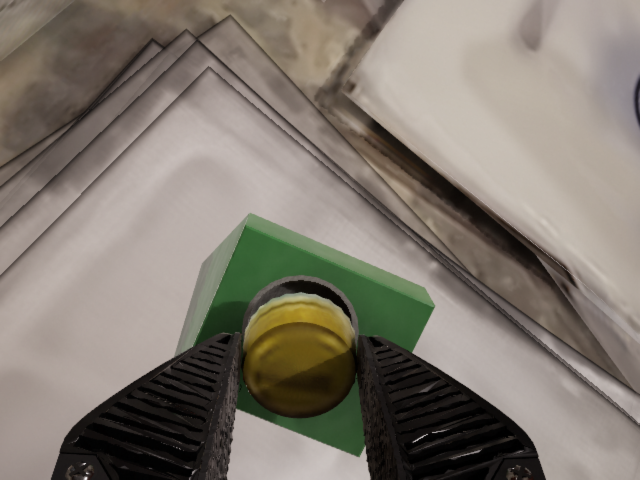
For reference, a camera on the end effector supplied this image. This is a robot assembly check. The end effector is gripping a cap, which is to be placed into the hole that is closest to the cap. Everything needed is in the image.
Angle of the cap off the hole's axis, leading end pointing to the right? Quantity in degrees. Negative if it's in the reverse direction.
0
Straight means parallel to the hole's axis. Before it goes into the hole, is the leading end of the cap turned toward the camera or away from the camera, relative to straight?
toward
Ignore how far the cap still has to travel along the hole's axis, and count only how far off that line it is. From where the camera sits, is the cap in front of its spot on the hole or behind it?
in front
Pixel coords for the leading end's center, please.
(299, 342)
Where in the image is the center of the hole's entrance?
(300, 331)
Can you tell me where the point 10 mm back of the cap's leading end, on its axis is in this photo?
(299, 363)
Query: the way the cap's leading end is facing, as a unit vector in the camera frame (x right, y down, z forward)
[-0.02, -0.37, 0.93]
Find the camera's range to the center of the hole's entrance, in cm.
19.6 cm
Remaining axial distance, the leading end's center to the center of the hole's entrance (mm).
12.8 mm
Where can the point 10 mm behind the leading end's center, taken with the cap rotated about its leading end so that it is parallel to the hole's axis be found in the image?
(299, 357)
